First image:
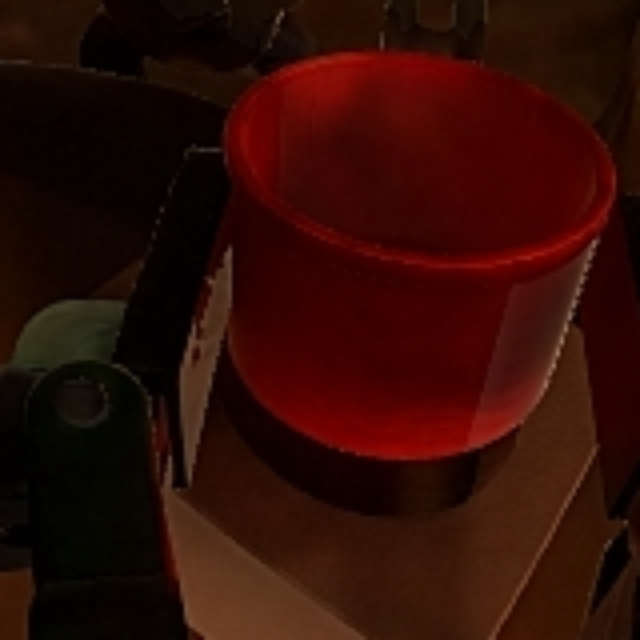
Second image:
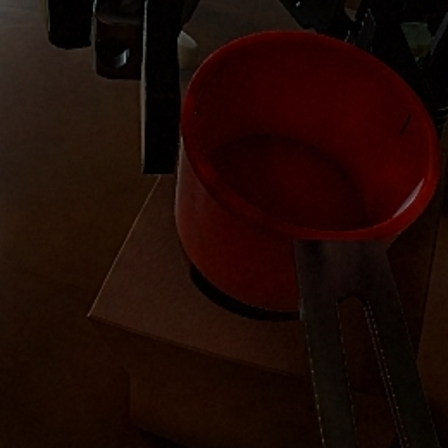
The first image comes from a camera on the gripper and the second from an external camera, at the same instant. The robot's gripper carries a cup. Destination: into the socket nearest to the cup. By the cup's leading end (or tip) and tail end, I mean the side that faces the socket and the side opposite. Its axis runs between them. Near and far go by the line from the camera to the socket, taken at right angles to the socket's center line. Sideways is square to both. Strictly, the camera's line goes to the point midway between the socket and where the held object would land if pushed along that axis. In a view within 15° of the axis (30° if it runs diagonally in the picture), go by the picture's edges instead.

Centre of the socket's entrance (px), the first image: x=371, y=371
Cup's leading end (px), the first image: x=390, y=336
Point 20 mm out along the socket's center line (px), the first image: x=418, y=295
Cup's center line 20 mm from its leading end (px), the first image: x=407, y=233
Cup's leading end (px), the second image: x=278, y=215
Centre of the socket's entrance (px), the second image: x=279, y=229
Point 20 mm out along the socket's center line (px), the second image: x=275, y=177
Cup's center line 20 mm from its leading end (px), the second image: x=298, y=168
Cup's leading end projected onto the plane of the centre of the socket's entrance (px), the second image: x=279, y=234
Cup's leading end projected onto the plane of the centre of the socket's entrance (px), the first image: x=373, y=364

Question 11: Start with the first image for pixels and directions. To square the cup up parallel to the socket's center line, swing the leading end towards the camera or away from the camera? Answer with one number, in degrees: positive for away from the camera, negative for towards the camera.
3

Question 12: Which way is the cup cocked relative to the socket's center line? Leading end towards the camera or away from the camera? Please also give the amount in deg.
3° towards
